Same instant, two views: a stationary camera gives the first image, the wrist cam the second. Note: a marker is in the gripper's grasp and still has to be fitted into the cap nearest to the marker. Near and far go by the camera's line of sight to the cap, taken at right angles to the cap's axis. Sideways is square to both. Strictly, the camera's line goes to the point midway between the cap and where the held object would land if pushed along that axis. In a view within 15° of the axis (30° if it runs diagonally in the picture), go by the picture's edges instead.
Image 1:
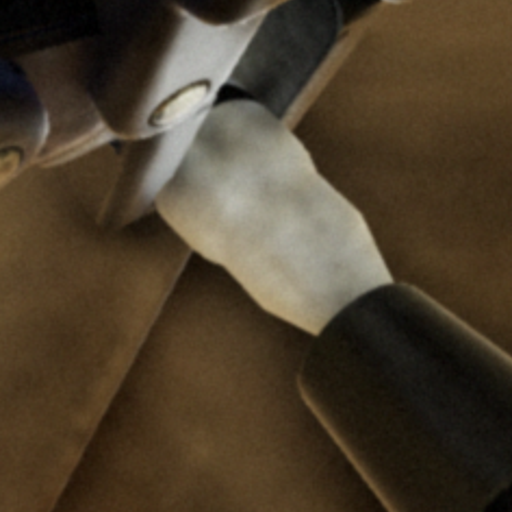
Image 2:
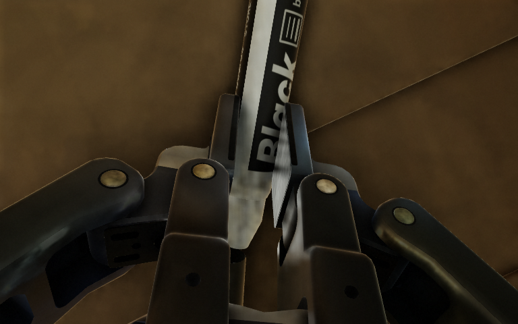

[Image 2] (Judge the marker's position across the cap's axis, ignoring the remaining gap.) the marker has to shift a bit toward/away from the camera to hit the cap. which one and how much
toward, 3 mm
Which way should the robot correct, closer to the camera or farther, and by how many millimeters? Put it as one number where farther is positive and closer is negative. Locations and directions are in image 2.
-3 mm
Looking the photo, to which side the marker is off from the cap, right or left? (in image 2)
Right
